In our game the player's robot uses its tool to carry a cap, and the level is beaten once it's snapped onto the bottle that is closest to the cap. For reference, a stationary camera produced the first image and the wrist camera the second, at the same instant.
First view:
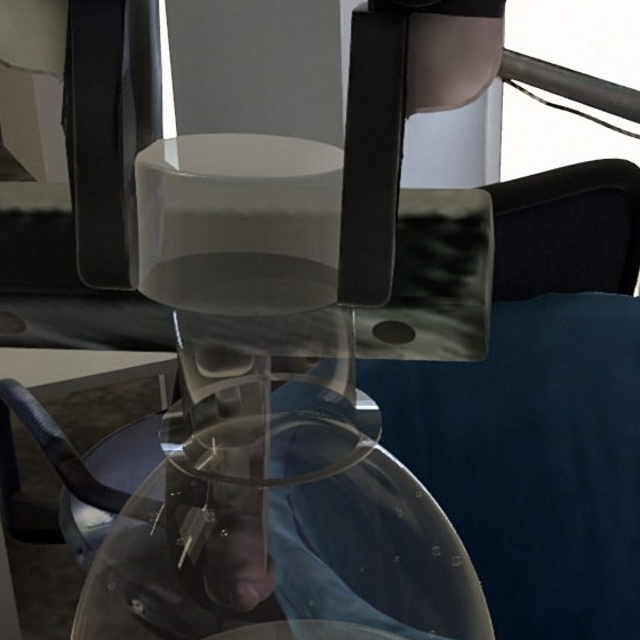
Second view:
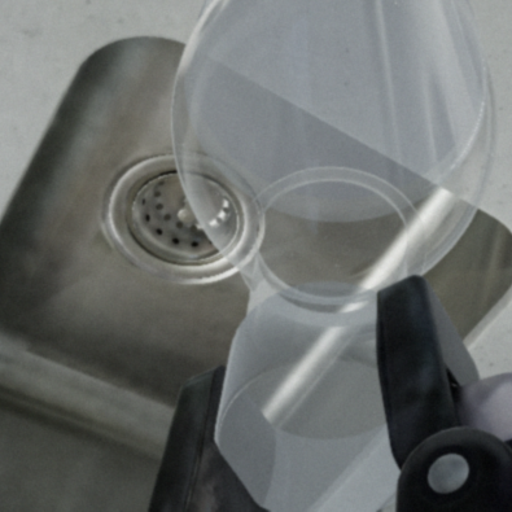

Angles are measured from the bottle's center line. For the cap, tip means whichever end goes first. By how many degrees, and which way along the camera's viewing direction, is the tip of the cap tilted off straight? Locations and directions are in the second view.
6° away from the camera

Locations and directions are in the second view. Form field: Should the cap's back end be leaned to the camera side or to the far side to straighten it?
The back end should be leaned 6° to the far side.

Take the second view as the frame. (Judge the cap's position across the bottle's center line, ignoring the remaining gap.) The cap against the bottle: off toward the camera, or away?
away

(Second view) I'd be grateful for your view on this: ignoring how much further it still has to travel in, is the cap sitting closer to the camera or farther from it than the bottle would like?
farther
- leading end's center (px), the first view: (244, 281)
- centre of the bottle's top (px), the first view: (270, 418)
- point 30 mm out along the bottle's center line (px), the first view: (259, 227)
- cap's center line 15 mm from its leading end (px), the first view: (245, 174)
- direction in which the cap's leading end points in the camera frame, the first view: [-0.06, 0.93, 0.37]
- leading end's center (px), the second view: (327, 364)
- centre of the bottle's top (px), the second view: (331, 255)
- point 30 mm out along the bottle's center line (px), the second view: (327, 377)
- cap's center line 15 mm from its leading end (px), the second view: (325, 431)
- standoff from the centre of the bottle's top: 23.2 mm
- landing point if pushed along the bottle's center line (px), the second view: (330, 273)
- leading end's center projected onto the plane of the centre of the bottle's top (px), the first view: (254, 428)
